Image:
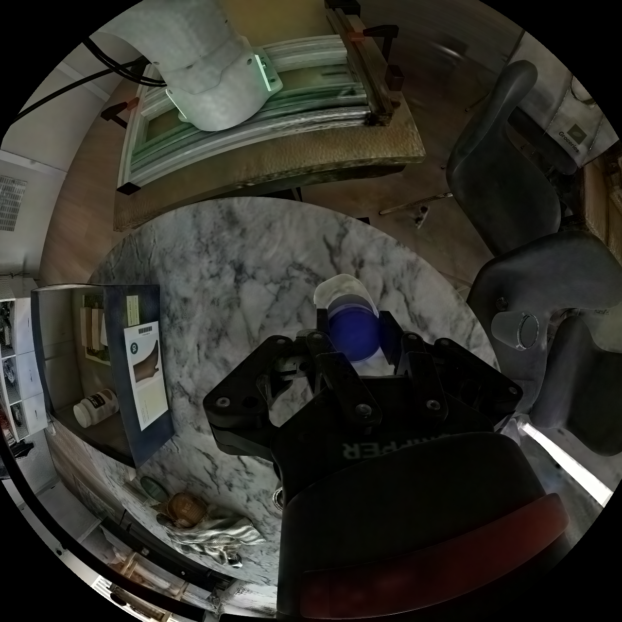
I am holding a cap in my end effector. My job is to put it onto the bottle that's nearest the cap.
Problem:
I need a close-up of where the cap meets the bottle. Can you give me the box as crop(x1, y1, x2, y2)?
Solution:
crop(280, 250, 400, 370)
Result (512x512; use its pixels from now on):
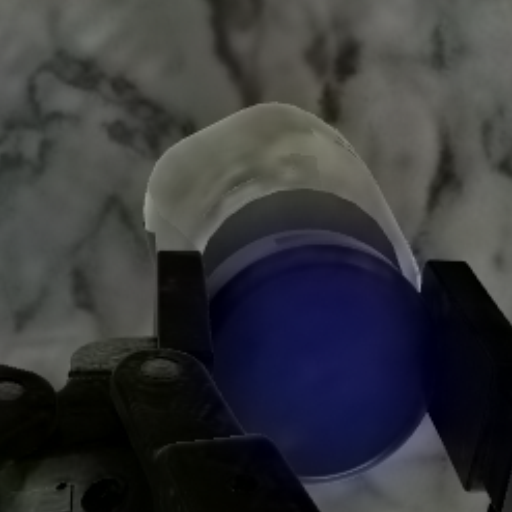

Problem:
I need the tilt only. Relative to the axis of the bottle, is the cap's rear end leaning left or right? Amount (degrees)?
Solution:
4.6° right

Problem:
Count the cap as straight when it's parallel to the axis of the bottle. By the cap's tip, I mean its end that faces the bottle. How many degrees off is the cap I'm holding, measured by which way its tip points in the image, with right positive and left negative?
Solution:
-4.6°

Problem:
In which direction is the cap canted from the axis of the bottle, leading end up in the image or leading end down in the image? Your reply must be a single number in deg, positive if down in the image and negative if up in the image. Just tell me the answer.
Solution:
-6.5

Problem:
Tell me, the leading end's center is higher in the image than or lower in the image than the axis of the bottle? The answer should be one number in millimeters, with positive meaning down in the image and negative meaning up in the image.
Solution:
7.8

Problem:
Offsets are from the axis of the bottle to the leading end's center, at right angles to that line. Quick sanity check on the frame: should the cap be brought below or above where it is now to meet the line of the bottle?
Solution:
Above
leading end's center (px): (302, 342)
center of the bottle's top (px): (299, 293)
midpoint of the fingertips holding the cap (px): (307, 305)
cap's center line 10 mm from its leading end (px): (311, 359)
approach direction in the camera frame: [0.09, -0.09, 0.99]
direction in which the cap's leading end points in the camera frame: [0.01, -0.20, 0.98]

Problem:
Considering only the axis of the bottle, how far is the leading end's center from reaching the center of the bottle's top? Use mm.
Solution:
Unclear when looking along the axis: roughly 0 to 16 mm. A look from the side would help.
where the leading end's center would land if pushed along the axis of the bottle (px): (300, 337)
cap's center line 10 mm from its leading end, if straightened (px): (306, 352)
